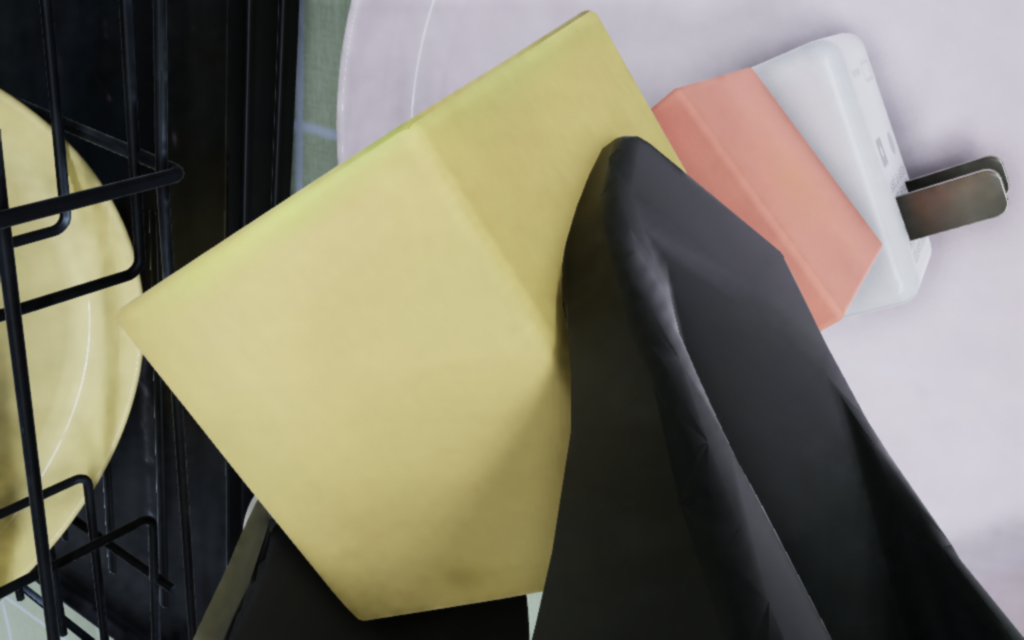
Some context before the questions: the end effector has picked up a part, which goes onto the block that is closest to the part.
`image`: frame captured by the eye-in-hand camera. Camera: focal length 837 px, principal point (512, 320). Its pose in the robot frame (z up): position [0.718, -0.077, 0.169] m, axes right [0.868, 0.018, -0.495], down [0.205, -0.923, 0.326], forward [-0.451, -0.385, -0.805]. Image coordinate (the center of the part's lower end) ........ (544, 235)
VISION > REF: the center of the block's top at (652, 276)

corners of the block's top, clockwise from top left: (492, 241), (676, 84), (847, 318), (632, 436)
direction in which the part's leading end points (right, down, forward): [0.38, -0.48, 0.79]
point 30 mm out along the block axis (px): (549, 357)
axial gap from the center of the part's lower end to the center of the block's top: 26.5 mm
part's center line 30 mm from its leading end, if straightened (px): (360, 332)
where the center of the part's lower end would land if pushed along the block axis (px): (638, 185)

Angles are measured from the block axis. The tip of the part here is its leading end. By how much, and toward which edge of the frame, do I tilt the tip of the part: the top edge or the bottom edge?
9° toward the bottom edge

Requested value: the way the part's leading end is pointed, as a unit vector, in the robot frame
[-0.12, 0.15, -0.98]

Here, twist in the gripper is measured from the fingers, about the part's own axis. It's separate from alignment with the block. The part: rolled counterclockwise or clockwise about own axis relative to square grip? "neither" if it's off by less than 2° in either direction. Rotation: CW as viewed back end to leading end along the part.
clockwise

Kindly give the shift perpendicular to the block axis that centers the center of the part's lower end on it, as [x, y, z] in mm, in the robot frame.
[3.0, -11.9, 0.0]

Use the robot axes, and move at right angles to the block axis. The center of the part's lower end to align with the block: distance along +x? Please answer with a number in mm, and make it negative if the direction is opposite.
3.0

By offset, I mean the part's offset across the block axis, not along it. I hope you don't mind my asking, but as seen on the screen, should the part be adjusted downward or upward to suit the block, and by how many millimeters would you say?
Downward, 12.0 mm

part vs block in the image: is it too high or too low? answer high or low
high

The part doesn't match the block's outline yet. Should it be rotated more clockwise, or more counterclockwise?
It should be rotated more counterclockwise.

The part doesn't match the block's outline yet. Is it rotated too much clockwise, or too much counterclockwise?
It's rotated too much clockwise.

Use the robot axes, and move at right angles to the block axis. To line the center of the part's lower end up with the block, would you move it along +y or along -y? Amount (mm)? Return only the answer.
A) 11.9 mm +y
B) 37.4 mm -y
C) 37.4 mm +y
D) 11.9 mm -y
D

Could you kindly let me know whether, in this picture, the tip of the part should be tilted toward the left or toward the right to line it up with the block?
The tip should be tilted toward the right.
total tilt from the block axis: 11°
